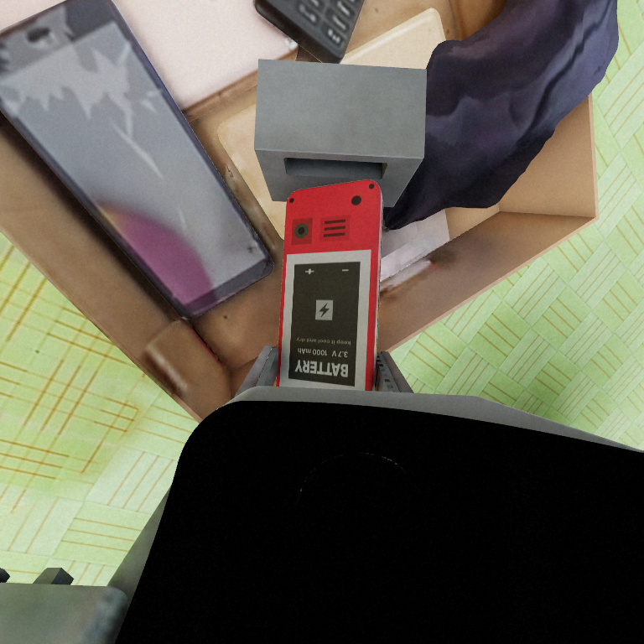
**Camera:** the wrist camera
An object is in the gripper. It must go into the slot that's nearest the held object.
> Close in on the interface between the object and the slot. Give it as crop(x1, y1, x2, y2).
crop(90, 60, 490, 460)
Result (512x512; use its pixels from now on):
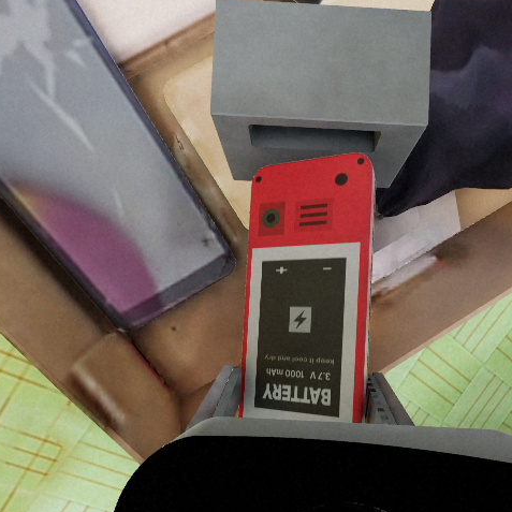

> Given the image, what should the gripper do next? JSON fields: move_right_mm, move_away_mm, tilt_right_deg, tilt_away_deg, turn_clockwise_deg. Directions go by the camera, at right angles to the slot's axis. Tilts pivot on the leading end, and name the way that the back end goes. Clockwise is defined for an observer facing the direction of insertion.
{"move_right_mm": -0.1, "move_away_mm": -4.2, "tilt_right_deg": 1, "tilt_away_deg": 0, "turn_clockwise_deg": 21}

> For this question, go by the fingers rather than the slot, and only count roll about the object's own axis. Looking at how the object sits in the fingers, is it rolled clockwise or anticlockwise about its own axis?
Anticlockwise
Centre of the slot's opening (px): (313, 139)
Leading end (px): (313, 166)
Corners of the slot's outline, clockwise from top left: (247, 124), (382, 131), (373, 153), (251, 146)
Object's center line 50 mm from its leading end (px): (306, 298)
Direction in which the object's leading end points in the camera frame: [0.05, -1.00, 0.04]
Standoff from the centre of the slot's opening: 7.8 mm
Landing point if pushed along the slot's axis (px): (313, 146)
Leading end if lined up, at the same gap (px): (313, 160)
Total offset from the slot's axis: 4.2 mm
